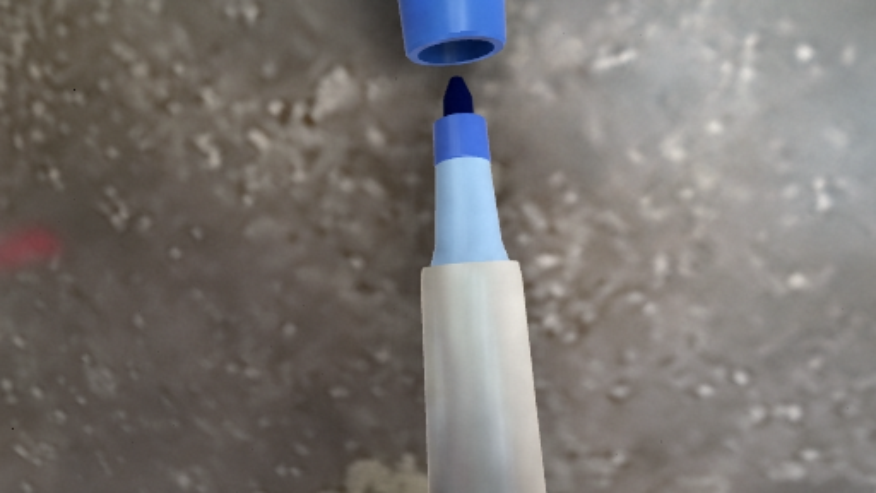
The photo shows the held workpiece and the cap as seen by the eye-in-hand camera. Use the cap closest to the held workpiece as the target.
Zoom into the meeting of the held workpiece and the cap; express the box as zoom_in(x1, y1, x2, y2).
zoom_in(290, 10, 550, 270)
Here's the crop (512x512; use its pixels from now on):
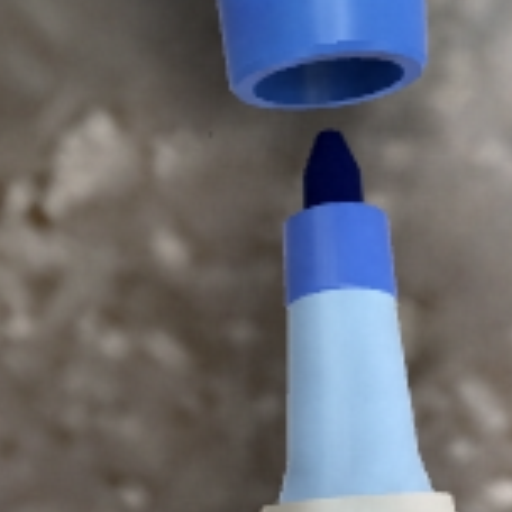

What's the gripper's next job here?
Tilt the held workpiece's rear end 16.4° further from the camera, pivoting on its leading end. Move the held workpiece 1.8 mm further from the camera. Then push it straight in.

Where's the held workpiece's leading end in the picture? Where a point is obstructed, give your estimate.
[328, 132]

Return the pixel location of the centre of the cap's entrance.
[328, 83]

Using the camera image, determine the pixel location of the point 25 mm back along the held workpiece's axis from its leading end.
[353, 469]

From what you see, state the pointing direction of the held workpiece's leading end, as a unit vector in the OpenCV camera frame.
[-0.07, -0.99, 0.11]

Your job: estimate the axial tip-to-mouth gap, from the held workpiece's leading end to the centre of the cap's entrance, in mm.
3.9 mm

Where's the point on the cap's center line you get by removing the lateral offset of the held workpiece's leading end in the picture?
[332, 137]

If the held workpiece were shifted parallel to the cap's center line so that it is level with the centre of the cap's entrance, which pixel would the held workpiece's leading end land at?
[323, 76]

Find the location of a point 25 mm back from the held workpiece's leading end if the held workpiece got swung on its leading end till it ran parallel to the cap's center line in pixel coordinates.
[357, 465]
